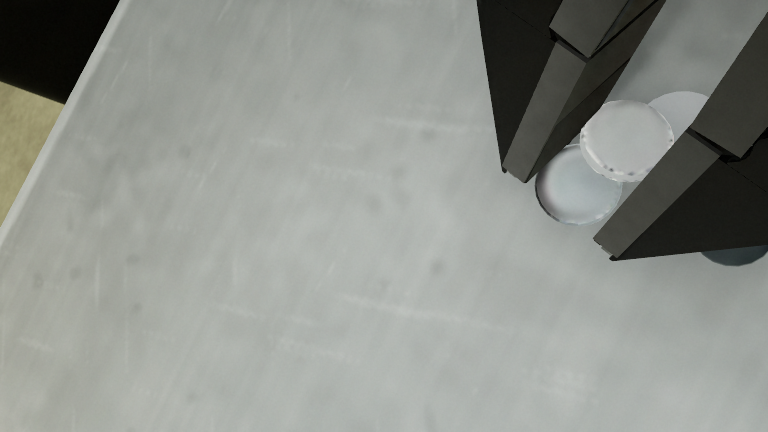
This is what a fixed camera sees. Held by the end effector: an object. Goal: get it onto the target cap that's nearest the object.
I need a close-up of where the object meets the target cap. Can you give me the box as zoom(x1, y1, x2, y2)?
zoom(450, 0, 750, 300)
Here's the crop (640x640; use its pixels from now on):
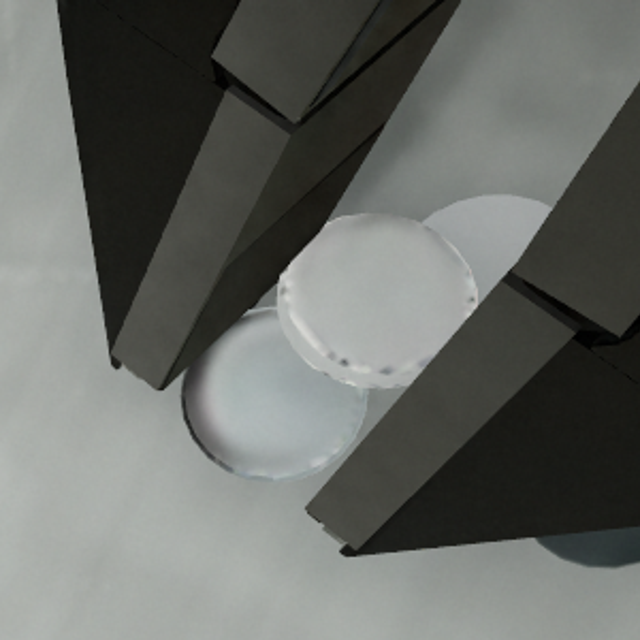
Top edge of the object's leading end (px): (362, 222)

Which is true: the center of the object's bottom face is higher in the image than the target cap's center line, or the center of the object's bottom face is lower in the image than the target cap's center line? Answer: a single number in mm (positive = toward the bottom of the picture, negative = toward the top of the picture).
-8.1
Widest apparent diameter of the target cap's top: 189 px
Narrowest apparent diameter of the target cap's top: 176 px
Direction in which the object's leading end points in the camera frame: [0.14, 0.34, 0.93]
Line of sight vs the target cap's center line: 9.8 deg

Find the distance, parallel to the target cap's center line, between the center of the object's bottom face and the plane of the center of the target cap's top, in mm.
Hard to tell from nearly end-on: about 0 to 9 mm. A side view would settle it.
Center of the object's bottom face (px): (372, 303)

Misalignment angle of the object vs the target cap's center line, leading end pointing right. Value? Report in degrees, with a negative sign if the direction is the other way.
-9.2

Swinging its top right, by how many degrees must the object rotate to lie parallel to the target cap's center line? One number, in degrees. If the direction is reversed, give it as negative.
-9.2
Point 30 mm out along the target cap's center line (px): (275, 332)
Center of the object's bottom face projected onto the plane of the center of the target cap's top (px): (369, 311)
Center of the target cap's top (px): (272, 392)
